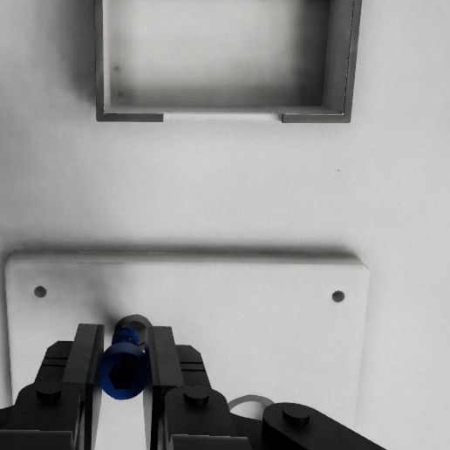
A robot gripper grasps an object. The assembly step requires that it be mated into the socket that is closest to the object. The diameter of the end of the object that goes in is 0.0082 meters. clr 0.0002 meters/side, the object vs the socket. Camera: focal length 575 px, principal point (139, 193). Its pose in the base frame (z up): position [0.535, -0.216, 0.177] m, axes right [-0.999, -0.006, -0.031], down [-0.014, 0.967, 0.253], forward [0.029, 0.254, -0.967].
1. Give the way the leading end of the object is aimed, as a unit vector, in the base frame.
[0.03, 0.17, -0.99]
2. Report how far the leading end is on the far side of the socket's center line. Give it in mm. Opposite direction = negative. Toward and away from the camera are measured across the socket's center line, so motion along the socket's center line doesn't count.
0
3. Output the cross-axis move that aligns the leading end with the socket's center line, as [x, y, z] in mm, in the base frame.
[-2.5, -0.2, 0.0]
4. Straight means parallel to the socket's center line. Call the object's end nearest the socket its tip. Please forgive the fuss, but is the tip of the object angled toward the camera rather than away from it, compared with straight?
No
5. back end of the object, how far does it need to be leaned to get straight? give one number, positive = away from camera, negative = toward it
+10°
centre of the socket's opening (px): (134, 333)
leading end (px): (125, 339)
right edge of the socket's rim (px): (148, 335)
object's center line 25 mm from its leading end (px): (123, 372)
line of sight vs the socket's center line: 28 degrees
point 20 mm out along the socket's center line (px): (131, 369)
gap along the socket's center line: 3 mm
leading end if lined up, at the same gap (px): (133, 339)
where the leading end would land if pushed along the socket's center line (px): (126, 334)
